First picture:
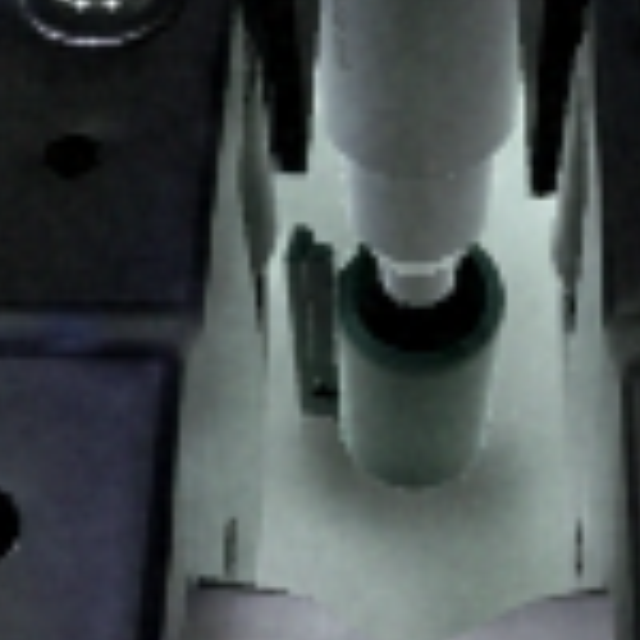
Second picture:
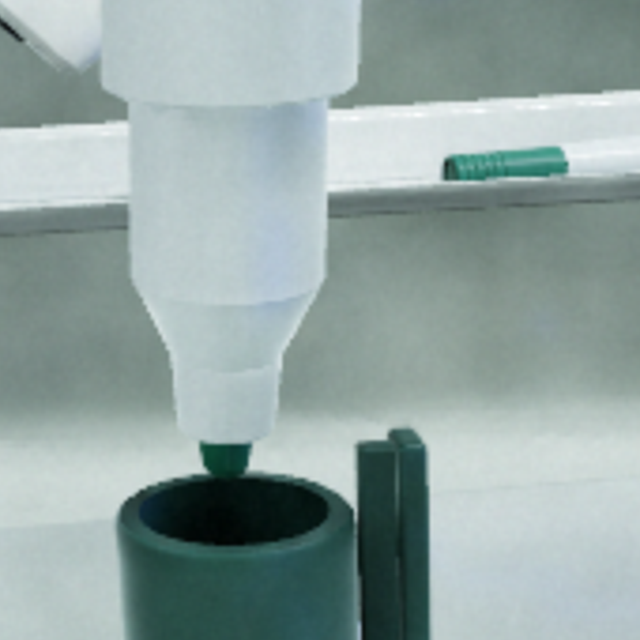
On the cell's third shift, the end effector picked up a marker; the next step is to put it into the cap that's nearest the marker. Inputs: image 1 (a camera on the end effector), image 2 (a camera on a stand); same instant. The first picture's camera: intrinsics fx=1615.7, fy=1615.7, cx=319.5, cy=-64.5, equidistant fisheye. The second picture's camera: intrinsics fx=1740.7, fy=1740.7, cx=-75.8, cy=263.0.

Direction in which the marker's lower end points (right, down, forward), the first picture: [0.04, 0.74, 0.67]
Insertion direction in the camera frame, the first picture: [0.05, 0.67, 0.74]
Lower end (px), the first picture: (417,300)
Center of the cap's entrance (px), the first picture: (419,293)
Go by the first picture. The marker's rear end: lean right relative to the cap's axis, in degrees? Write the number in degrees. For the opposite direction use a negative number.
0
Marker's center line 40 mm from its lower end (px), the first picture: (418,22)
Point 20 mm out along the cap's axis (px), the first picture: (421,186)
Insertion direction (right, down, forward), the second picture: [0.07, 0.97, 0.22]
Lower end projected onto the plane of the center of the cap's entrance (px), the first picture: (417,310)
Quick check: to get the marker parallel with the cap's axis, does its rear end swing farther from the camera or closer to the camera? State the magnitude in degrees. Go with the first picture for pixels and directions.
Closer, 5°
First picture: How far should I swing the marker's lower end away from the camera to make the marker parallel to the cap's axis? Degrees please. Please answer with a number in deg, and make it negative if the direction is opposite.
5
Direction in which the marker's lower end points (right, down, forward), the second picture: [0.05, 0.95, 0.30]
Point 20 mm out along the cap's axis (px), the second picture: (225,246)
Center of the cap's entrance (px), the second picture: (233,511)
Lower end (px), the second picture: (225,476)
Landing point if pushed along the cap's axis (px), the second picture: (226,501)
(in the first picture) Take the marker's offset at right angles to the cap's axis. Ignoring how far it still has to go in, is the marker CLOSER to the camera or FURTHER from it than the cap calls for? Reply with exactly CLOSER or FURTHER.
CLOSER
